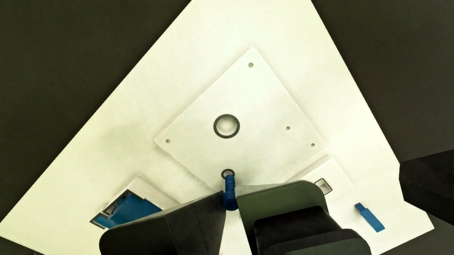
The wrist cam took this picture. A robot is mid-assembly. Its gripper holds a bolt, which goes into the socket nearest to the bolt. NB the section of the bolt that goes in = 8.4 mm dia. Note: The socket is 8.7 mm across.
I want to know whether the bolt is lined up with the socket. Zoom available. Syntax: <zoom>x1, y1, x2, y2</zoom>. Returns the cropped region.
<zoom>180, 130, 280, 230</zoom>
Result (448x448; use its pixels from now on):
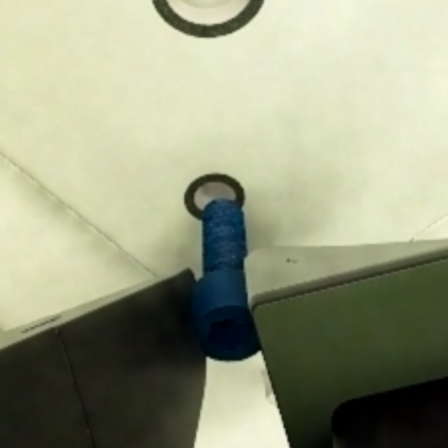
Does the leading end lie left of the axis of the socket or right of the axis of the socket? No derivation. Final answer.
right
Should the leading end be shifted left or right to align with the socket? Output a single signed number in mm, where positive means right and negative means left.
-1
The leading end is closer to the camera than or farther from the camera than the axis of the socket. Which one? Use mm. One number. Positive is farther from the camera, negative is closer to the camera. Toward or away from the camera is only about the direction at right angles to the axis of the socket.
-4
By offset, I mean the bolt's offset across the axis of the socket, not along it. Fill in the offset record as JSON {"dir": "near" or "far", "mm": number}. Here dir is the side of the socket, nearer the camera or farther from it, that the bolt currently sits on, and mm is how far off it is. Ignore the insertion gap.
{"dir": "near", "mm": 4}
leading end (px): (223, 214)
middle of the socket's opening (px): (214, 198)
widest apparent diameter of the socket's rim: 42 px
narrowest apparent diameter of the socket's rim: 33 px
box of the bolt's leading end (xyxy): [202, 197, 243, 230]
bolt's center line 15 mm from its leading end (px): (227, 271)
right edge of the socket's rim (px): (235, 196)
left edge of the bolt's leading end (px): (202, 216)
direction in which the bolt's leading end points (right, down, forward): [-0.03, -0.38, 0.92]
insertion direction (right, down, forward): [-0.05, -0.38, 0.92]
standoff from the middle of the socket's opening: 10 mm
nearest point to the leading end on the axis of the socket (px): (217, 230)
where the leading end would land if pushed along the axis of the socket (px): (220, 183)
